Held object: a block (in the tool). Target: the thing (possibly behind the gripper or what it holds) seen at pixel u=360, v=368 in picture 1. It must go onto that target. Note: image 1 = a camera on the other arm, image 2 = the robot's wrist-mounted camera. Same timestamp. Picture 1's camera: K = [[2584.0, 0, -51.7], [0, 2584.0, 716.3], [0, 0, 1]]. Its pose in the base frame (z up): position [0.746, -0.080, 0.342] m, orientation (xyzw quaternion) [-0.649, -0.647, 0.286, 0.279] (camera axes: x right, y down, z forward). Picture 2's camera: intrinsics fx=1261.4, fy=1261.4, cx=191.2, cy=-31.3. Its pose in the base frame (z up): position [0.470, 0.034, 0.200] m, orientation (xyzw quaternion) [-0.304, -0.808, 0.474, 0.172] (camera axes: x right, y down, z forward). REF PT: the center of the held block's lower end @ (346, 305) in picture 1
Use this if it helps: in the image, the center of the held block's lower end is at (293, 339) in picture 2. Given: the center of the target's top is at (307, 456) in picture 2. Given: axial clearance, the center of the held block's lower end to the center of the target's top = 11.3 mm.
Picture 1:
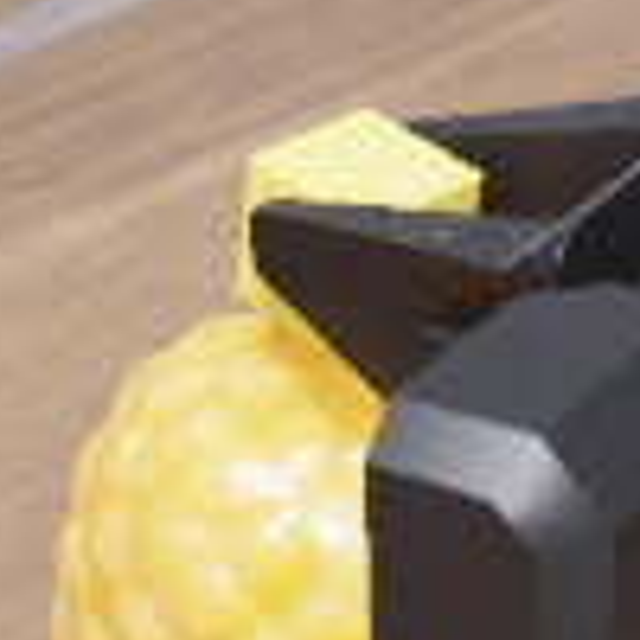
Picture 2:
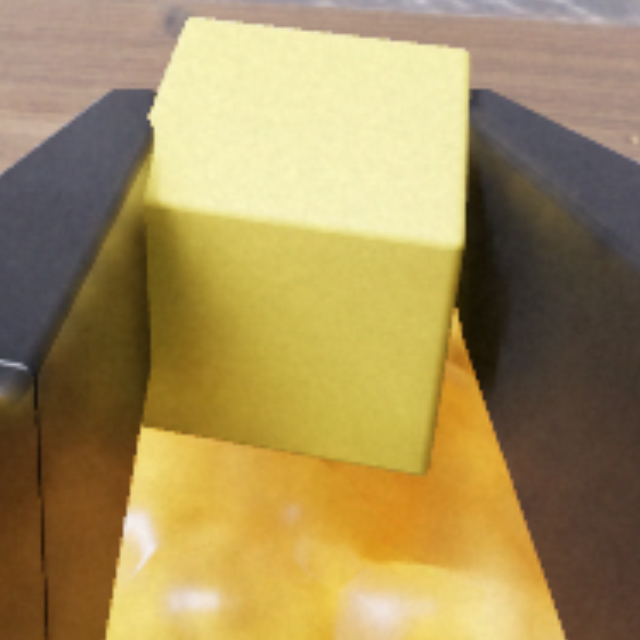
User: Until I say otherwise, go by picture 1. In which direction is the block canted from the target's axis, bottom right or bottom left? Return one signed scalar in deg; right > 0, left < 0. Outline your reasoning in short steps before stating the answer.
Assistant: Bottom at (346, 305)
20 mm back along its center line: (361, 191)
If it were straight, that would be at (359, 191)
The difference has a component of 2.7 px right
At about 6.79 px/mm, that's 2.7 / 6.79 = 0.4 mm
Its rear end leans asin(0.4 / 20) = 1° that way, so its bottom points left
So: -1
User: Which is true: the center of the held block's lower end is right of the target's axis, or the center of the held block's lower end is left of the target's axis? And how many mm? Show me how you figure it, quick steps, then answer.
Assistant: Bottom at (346, 305), target at (360, 368)
Gap along the axis ≈ 11.3 mm
Pushed straight on, it lands at (339, 365)
Its miss has a component of 21.7 px left
Scale that way ≈ 6.44 px/mm
Offset = 21.7 / 6.44 = 3.4 mm
So: 3.4 mm left
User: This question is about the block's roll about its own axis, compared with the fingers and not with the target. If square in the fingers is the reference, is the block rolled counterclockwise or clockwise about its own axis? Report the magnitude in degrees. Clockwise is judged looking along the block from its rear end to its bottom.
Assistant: 12° clockwise
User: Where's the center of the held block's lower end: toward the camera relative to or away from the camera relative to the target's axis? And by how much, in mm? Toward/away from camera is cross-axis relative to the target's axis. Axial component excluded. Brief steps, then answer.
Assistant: Picture 1: bottom at (346, 305), target at (360, 368)
Picture 2: bottom at (293, 339), target at (307, 456)
Let g be the gap along the axis, d the offset away from picture 1's camera, and s the offset to the right in picture 1
s ≈ -3.4 mm
In picture 1 it looks 9.5 mm out along the axis: 0.82 g + 0.57 d = 9.5
In picture 2 it looks -1.8 mm across the axis (right is positive): 0.79 d + 0.61 s = -1.8
Solving: g = 11.3 mm, d = 0.3 mm
So: 0.3 mm away
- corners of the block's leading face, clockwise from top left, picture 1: (233, 295), (349, 244), (460, 314), (343, 369)
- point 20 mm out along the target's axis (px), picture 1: (374, 260)
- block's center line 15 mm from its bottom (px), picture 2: (302, 208)
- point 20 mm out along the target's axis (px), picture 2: (316, 290)
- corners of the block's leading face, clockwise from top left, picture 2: (186, 226), (440, 264), (428, 482), (122, 427)
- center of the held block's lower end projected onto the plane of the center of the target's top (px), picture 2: (289, 428)
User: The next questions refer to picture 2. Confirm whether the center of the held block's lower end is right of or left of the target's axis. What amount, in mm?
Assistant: 1.7 mm left
